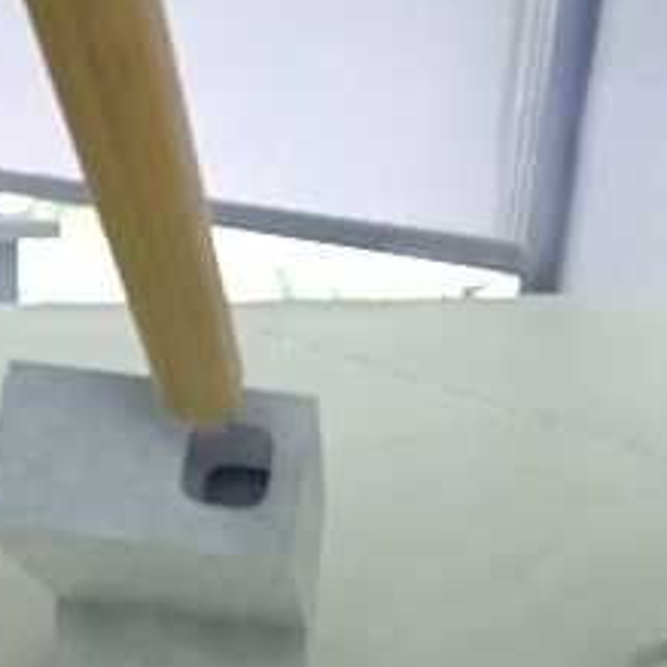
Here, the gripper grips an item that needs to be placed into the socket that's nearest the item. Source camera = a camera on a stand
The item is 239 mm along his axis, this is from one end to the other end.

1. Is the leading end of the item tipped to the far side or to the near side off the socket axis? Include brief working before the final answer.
Leading end at (205, 397)
30 mm back along its center line: (144, 177)
If it were straight, that would be at (156, 247)
The difference has a component of 75.0 px to the far side
At about 12.19 px/mm, that's 75.0 / 12.19 = 6.2 mm
Its tail end leans asin(6.2 / 30) = 12° that way, so its leading end points to the near side
Answer: near side
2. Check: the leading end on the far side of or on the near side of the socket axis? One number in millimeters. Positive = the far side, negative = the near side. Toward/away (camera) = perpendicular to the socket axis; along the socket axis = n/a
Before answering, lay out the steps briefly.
Leading end at (205, 397), socket at (227, 464)
Gap along the axis ≈ 2.8 mm
Pushed straight in, it lands at (209, 408)
Its miss has a component of 59.0 px to the far side
Scale that way ≈ 9.73 px/mm
Offset = 59.0 / 9.73 = 6.1 mm
Answer: +6.1
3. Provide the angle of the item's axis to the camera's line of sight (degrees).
34
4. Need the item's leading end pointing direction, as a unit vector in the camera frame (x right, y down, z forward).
[0.09, 0.46, 0.88]
